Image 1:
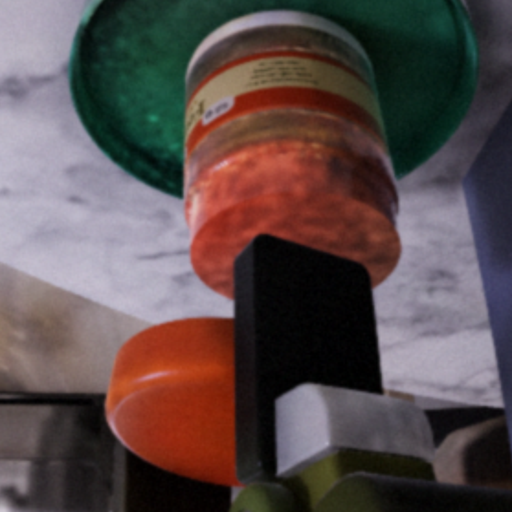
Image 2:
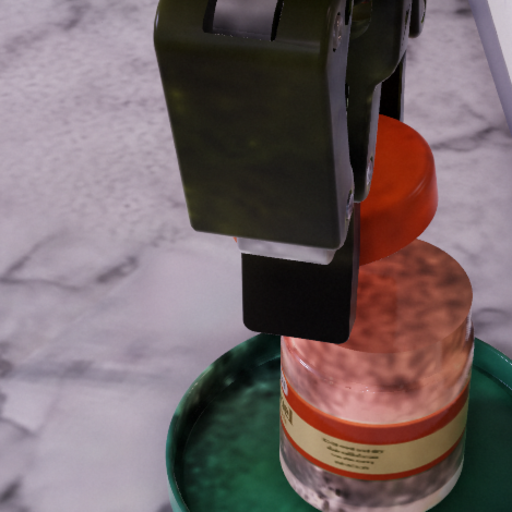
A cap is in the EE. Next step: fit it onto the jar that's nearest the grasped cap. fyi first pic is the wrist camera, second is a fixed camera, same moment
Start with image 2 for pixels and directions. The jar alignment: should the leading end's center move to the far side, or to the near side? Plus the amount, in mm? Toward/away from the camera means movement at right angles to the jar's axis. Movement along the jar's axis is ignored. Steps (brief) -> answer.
Image 2: leading end at (333,208), jar at (380,290)
Image 1: leading end at (237,387), jar at (296,257)
Let g be the gap along the axis, d the offset away from image 2's camera, and s the offset to the right in image 2
s ≈ -10.2 mm
In image 2 it looks 16.4 mm out along the axis: 0.76 g + 0.65 d + 0.01 s = 16.4
In image 1 it looks 21.7 mm out along the axis: 0.83 g - 0.51 d + 0.22 s = 21.7
Solving: g = 25.9 mm, d = -4.9 mm
Answer: Far side, 4.9 mm
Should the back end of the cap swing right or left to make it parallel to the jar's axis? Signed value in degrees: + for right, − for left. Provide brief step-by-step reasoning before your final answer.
Leading end at (333,208)
10 mm back along its center line: (326,168)
If it were straight, that would be at (334,169)
The difference has a component of 7.5 px left
At about 4.98 px/mm, that's 7.5 / 4.98 = 1.5 mm
Its back end leans asin(1.5 / 10) = 9° that way, so its leading end points right
Answer: 9
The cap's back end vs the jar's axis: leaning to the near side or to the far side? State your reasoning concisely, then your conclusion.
If it were straight, the cap would be seen about 52° from end-on
It's seen about 55° from end-on
Its back end leans 55 - 52 = 3° to the far side, so its leading end points to the near side
Answer: Far side
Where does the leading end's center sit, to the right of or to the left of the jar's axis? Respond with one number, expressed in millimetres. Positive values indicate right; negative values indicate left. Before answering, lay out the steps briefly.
Leading end at (333,208), jar at (380,290)
Gap along the axis ≈ 25.8 mm
Pushed straight on, it lands at (332,303)
Its miss has a component of 48.0 px left
Scale that way ≈ 4.69 px/mm
Offset = 48.0 / 4.69 = 10.2 mm
Answer: -10.2
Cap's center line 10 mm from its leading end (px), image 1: (230,439)
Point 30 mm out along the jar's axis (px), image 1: (304,405)
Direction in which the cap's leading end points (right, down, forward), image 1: [0.10, -0.82, 0.56]
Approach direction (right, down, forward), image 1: [-0.03, -0.87, 0.49]
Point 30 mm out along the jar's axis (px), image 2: (384,178)
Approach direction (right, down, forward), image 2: [-0.04, 0.79, 0.61]
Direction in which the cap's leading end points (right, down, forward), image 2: [0.11, 0.81, 0.58]
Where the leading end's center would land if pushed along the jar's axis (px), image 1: (236,262)
